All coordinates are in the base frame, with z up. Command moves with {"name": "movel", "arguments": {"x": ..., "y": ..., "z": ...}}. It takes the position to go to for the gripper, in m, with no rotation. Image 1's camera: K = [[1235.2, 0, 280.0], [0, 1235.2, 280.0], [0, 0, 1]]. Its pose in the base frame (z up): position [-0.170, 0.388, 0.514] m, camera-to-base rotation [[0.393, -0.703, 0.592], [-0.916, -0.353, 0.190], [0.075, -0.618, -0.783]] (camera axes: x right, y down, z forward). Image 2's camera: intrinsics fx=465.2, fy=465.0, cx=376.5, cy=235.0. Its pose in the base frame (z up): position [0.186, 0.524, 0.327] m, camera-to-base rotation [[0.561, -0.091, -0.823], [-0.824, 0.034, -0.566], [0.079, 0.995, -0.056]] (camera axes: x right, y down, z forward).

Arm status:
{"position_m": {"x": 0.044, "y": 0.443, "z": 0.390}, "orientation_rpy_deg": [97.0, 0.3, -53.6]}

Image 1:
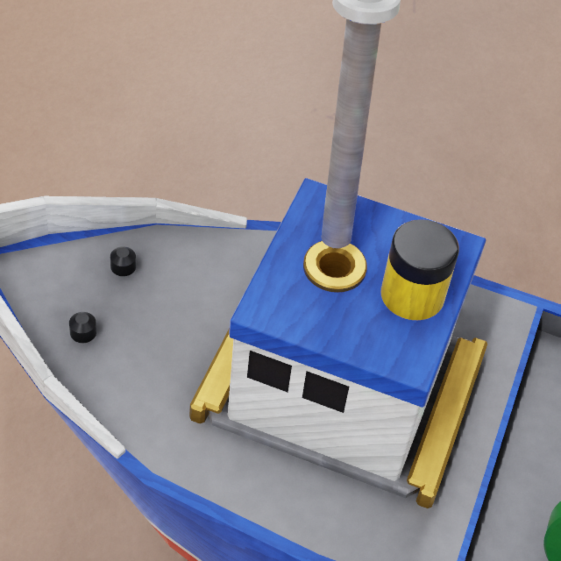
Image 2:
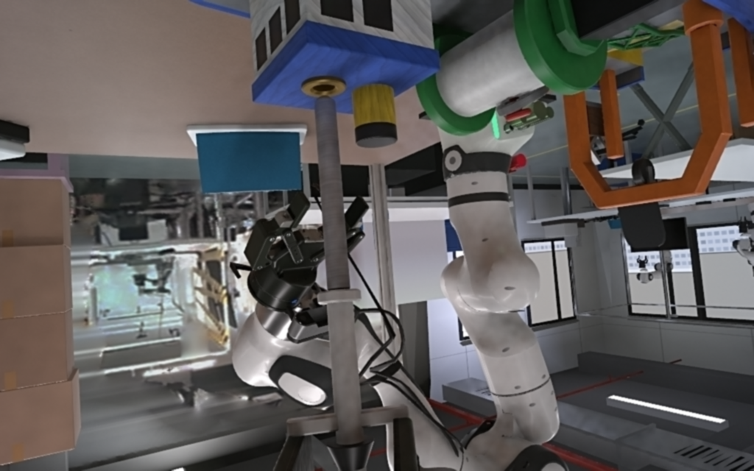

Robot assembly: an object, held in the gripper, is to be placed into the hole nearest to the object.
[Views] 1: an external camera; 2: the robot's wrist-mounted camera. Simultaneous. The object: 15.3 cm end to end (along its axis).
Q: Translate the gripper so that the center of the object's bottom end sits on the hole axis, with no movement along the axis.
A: {"name": "movel", "arguments": {"x": 0.041, "y": 0.441, "z": 0.390}}

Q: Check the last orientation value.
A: [97.0, 0.3, -53.6]

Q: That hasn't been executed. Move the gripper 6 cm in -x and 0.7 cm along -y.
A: {"name": "movel", "arguments": {"x": -0.016, "y": 0.436, "z": 0.390}}
